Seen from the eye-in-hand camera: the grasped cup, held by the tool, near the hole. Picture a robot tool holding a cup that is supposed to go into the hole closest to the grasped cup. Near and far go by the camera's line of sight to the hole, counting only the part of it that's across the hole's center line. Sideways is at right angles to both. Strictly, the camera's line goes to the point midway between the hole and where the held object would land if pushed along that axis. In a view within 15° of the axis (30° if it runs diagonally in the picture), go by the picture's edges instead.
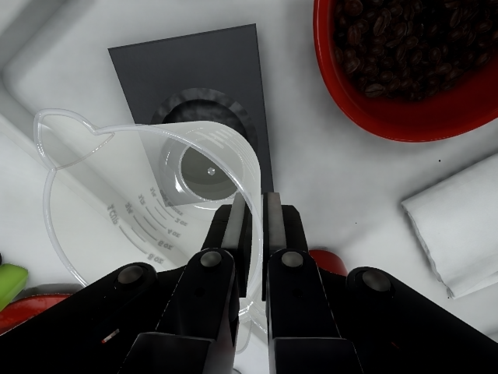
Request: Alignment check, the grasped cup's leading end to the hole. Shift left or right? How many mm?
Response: Left, 12 mm

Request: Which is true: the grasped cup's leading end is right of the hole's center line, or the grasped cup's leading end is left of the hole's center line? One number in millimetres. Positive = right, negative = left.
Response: 12

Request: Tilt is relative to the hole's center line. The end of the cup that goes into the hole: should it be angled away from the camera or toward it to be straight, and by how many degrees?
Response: Toward the camera, 4°

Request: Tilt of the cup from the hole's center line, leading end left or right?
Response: Right
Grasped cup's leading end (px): (211, 170)
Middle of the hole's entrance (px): (204, 145)
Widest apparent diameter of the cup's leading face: 84 px
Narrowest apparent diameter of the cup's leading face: 76 px
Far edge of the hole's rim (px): (191, 182)
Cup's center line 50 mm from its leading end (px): (185, 201)
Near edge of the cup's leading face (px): (226, 132)
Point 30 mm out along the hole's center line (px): (197, 159)
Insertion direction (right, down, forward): [-0.01, -0.48, 0.88]
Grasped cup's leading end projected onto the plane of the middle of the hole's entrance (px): (217, 149)
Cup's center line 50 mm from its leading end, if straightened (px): (199, 213)
